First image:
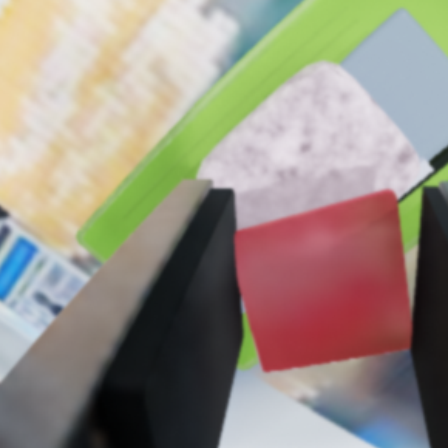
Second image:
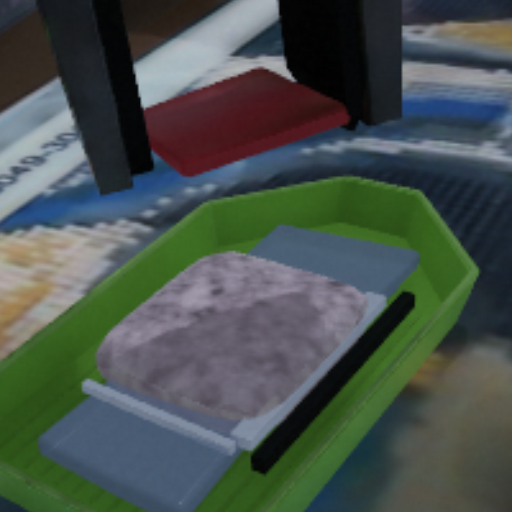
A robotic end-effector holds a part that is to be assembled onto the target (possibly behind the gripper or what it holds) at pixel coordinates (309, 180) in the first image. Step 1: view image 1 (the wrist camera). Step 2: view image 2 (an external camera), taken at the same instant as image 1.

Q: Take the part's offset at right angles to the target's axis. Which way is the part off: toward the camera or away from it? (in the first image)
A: Away from the camera, 2 mm.
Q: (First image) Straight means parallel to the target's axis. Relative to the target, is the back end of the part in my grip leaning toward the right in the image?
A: No
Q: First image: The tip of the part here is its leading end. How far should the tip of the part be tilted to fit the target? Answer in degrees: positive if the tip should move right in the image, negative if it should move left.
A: -4°
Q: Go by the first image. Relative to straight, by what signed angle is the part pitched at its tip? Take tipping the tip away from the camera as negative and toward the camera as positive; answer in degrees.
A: -5°
